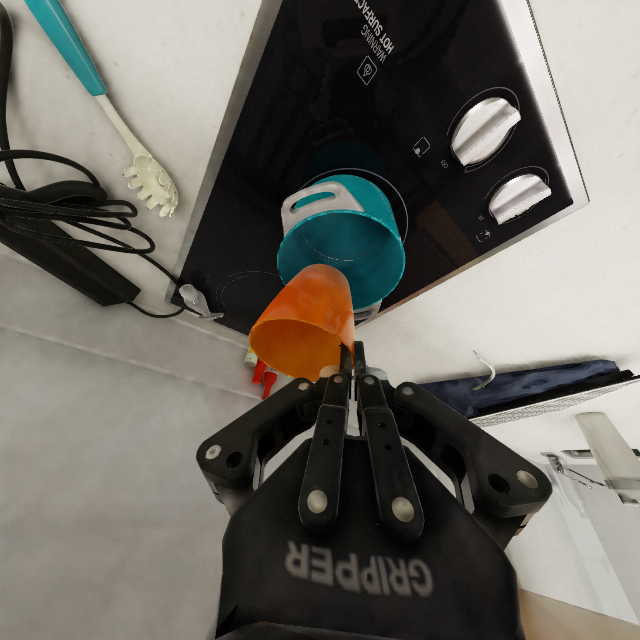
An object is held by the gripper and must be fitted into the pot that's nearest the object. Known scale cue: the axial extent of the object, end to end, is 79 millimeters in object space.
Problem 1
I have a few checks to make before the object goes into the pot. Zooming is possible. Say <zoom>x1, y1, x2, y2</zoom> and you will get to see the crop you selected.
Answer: <zoom>150, 170, 430, 450</zoom>
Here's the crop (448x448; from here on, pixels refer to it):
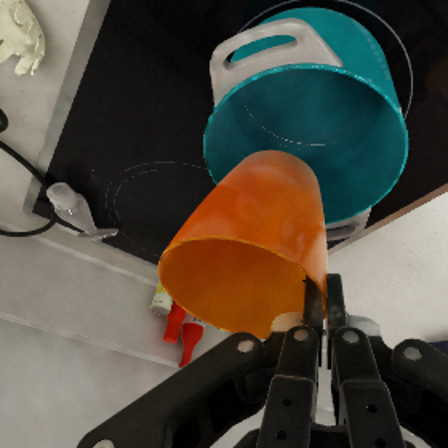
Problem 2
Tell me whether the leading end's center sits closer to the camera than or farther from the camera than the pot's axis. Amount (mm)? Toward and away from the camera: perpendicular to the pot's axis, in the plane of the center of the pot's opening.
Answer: 14.1 mm farther
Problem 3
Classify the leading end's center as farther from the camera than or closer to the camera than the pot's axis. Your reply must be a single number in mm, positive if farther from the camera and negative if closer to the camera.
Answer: 14.1
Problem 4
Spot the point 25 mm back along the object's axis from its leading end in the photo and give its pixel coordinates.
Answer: (267, 214)
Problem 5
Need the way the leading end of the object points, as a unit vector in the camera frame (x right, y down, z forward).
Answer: [0.22, -0.73, 0.65]
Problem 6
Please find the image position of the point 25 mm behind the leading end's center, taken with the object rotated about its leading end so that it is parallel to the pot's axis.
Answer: (273, 217)
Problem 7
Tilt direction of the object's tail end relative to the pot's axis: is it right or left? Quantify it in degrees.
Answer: 8° left
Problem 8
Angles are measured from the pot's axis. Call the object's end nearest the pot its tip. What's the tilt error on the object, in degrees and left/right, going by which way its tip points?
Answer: 8° right
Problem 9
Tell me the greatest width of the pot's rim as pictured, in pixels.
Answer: 198
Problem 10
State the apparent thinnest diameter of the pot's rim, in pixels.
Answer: 155
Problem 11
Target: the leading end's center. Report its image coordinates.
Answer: (276, 185)
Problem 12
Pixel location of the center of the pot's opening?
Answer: (302, 163)
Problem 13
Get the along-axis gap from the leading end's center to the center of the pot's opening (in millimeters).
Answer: 5.1
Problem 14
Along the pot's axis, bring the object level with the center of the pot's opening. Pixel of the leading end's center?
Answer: (277, 179)
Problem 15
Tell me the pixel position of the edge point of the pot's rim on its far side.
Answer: (295, 224)
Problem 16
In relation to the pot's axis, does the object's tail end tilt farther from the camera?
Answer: No
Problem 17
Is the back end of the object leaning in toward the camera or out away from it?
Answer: toward
